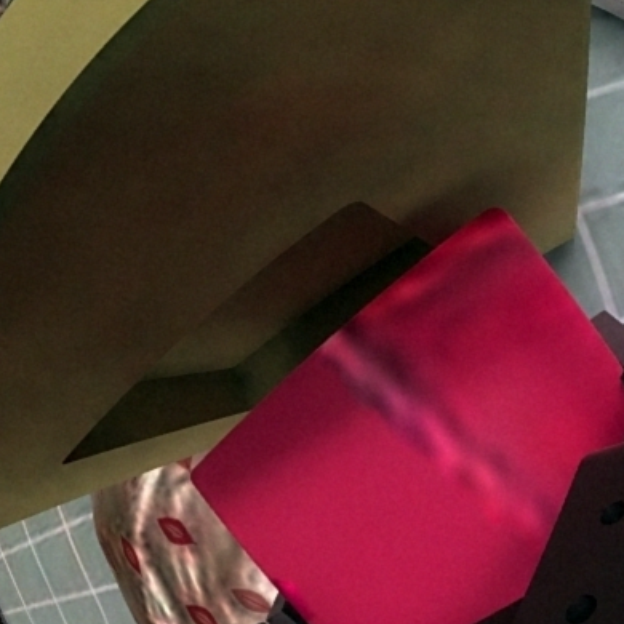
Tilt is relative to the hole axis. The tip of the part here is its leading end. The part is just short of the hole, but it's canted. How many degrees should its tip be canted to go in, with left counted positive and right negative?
-7.9°

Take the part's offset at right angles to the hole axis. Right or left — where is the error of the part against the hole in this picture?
Right

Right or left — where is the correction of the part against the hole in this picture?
Left

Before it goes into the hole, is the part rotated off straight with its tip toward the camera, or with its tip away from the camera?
It's rotated with its tip toward the camera.

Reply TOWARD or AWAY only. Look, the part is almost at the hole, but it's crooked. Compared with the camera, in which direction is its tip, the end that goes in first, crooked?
TOWARD

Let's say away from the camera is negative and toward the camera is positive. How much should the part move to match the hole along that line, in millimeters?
+6.4 mm
